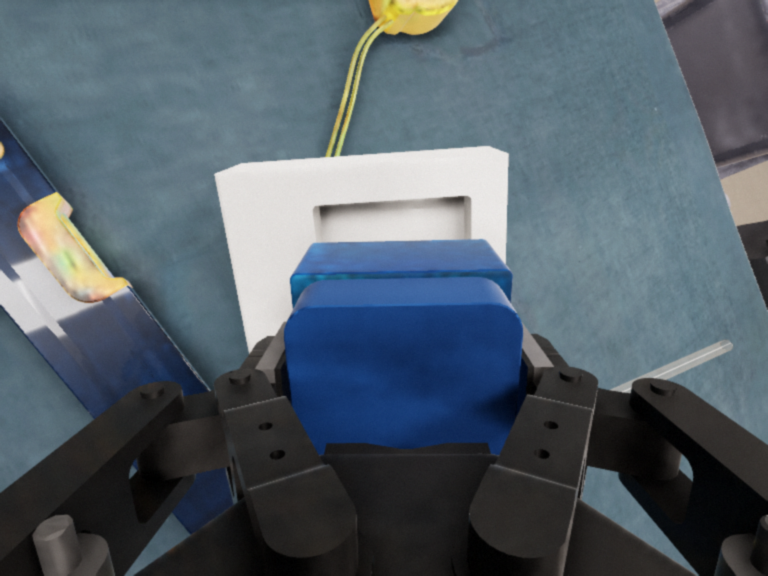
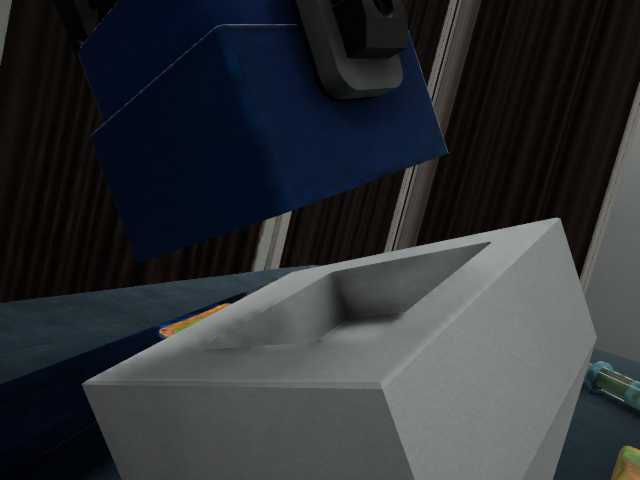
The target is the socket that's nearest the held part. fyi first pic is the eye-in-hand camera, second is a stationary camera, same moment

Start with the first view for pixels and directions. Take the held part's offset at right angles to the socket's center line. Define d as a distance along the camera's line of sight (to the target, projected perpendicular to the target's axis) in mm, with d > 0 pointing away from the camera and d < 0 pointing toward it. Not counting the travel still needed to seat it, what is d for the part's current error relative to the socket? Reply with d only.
9
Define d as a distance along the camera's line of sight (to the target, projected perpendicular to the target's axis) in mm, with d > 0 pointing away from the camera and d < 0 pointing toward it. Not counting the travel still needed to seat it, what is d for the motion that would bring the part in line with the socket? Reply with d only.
-9
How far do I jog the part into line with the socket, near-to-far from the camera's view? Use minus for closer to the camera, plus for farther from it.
-9 mm
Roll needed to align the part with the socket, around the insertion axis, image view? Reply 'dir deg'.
ccw 2
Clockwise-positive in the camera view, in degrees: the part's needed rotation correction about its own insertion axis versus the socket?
-2°
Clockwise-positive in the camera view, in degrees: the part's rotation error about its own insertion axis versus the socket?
2°
